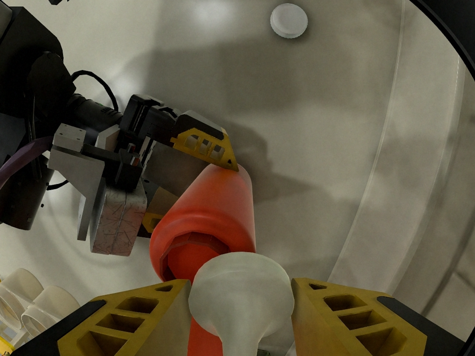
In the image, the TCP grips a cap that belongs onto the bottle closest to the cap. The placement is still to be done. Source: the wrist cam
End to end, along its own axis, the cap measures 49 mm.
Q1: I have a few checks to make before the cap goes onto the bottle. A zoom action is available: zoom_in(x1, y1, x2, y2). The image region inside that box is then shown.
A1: zoom_in(130, 86, 400, 356)
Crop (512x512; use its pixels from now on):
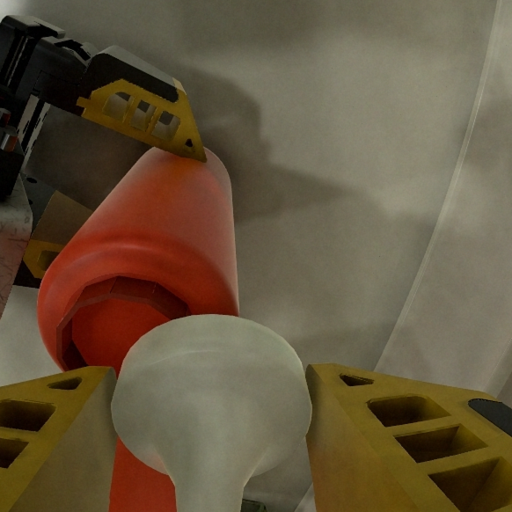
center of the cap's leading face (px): (212,387)
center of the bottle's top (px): (125,357)
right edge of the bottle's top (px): (198,370)
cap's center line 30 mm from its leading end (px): (208,496)
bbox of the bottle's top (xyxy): [55, 294, 198, 410]
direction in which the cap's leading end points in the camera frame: [0.03, -0.26, 0.97]
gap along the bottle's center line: 7 mm
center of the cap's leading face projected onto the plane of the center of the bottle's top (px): (212,367)
